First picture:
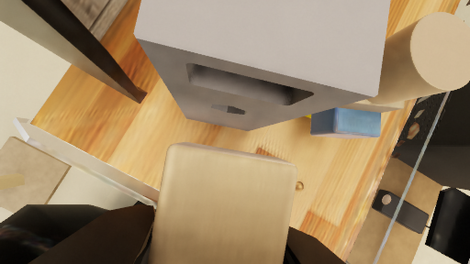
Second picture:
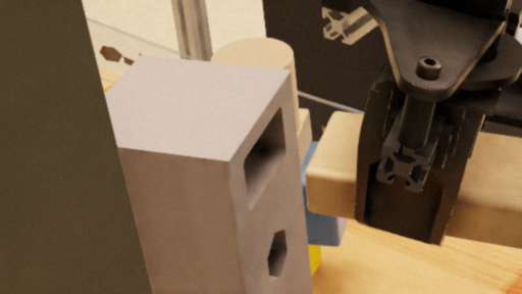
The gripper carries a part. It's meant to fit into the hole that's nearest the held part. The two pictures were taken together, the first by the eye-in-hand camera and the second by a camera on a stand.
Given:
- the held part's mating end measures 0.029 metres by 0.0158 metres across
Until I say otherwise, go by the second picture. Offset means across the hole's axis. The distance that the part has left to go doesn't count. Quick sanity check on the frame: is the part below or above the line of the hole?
Above

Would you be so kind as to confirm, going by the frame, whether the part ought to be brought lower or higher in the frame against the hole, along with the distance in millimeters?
Lower, 1.3 mm

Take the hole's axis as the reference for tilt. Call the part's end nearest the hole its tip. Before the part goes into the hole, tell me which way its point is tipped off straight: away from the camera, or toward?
Toward

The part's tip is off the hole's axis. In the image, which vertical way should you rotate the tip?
Down

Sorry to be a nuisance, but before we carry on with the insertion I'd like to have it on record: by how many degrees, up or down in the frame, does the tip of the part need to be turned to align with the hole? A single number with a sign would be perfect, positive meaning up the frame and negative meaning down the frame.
-2°

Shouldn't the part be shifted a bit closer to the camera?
No

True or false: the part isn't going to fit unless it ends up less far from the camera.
False
